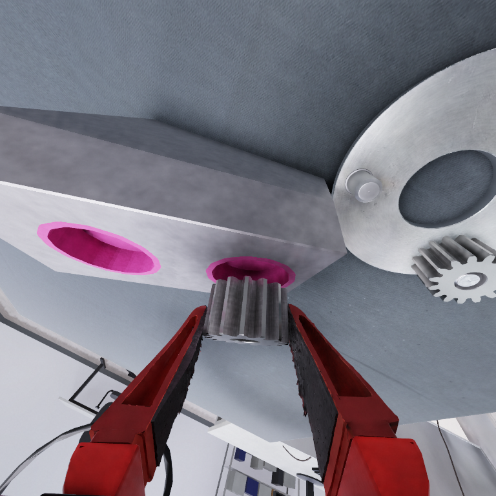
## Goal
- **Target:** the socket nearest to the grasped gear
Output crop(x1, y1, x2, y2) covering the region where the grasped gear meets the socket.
crop(180, 220, 340, 380)
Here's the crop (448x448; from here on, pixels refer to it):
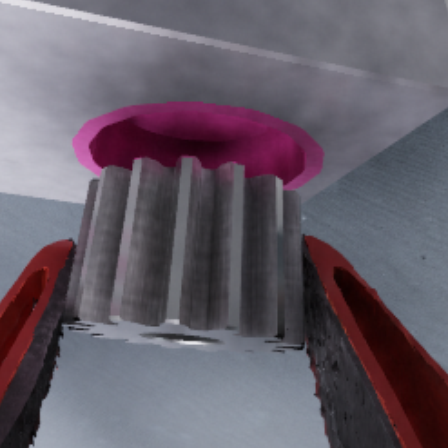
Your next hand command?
It's lined up and straight, so slide it straight in.
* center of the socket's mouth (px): (196, 162)
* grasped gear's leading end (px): (194, 197)
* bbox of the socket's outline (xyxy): [90, 111, 305, 197]
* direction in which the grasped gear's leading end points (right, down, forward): [0.08, -0.84, 0.54]
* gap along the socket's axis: 7.9 mm
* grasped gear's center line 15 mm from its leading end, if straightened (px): (189, 276)
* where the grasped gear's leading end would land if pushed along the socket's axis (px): (196, 161)
